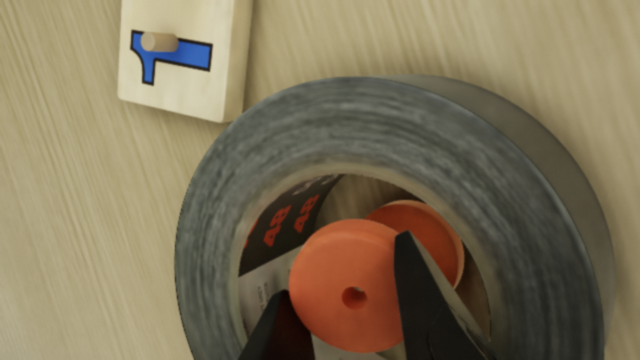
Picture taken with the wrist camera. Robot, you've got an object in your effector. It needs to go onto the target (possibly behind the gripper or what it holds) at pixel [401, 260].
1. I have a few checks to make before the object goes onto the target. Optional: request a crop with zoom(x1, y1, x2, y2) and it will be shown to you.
zoom(280, 90, 550, 360)
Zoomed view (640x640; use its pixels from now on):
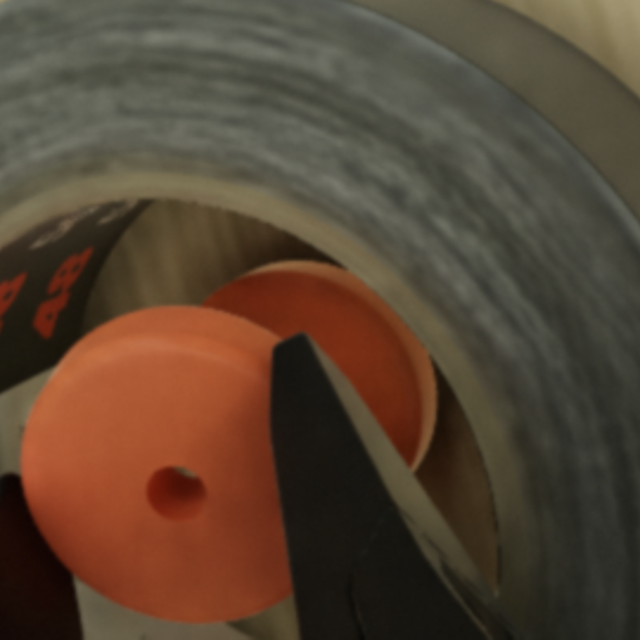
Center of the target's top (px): (287, 404)
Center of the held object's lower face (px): (191, 445)
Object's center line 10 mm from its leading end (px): (174, 488)
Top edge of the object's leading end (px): (188, 301)
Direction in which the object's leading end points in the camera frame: [0.25, -0.33, 0.91]
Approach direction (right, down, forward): [0.47, -0.16, 0.87]
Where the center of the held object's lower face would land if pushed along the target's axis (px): (288, 374)
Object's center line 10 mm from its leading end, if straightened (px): (154, 472)
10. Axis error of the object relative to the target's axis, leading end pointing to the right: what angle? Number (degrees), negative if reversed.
-13
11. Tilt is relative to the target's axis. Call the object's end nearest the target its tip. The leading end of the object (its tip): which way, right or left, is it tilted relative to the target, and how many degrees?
Left, 13°
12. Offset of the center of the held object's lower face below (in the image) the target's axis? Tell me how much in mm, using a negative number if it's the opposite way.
-4.2
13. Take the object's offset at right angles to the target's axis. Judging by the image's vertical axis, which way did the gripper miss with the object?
Up
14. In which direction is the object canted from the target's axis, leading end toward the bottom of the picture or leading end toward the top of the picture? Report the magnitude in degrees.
9° up
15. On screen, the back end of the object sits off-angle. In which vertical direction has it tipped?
Down
